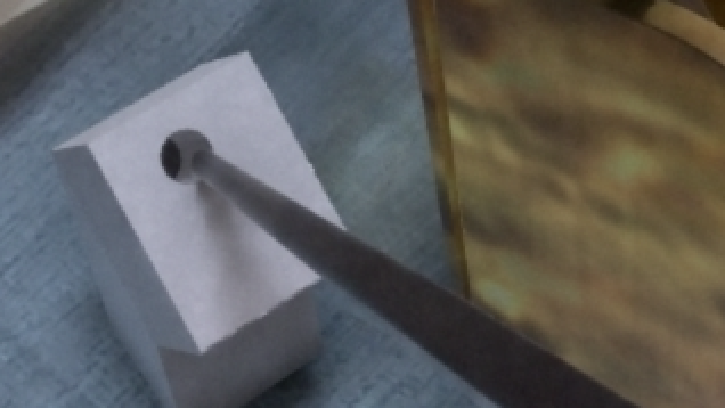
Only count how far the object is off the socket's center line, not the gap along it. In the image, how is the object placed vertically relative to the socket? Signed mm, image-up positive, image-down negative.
-1 mm

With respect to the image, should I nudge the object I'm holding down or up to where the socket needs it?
up

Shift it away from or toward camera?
Toward

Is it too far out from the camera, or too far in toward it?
Too far out from the camera, 2 mm.

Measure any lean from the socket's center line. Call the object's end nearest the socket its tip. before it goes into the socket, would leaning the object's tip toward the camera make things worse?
no

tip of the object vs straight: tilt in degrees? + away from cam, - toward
+6°

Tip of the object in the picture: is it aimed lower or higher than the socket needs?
higher
